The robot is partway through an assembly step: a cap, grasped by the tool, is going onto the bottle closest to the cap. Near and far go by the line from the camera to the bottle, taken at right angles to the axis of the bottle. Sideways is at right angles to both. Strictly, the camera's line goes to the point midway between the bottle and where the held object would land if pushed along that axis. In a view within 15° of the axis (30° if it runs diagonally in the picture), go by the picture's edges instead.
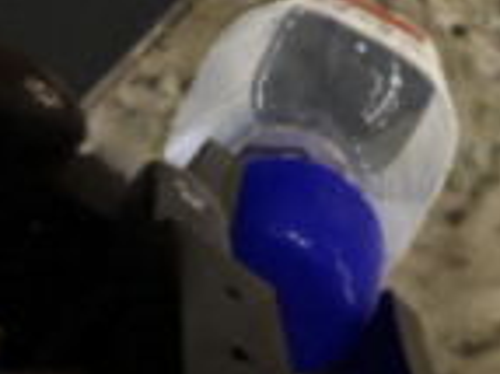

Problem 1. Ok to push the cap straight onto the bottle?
No. Tilt the cap's tail end 16 degrees toward the viewer, pivoting on its leading end. Shift the cap 4.8 mm to the left and 2.4 mm away from the viewer. Then slide it straight on.

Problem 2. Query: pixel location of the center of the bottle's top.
(273, 212)

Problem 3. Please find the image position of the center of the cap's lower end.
(293, 234)

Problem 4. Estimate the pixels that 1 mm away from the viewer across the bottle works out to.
5.2

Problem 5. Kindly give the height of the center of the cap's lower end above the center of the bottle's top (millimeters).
13.1 mm

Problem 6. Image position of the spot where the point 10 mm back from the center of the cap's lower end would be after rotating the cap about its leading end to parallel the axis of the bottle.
(285, 254)

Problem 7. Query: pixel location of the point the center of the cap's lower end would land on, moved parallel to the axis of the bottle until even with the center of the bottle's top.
(302, 212)

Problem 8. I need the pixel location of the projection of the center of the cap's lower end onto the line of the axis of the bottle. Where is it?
(262, 234)
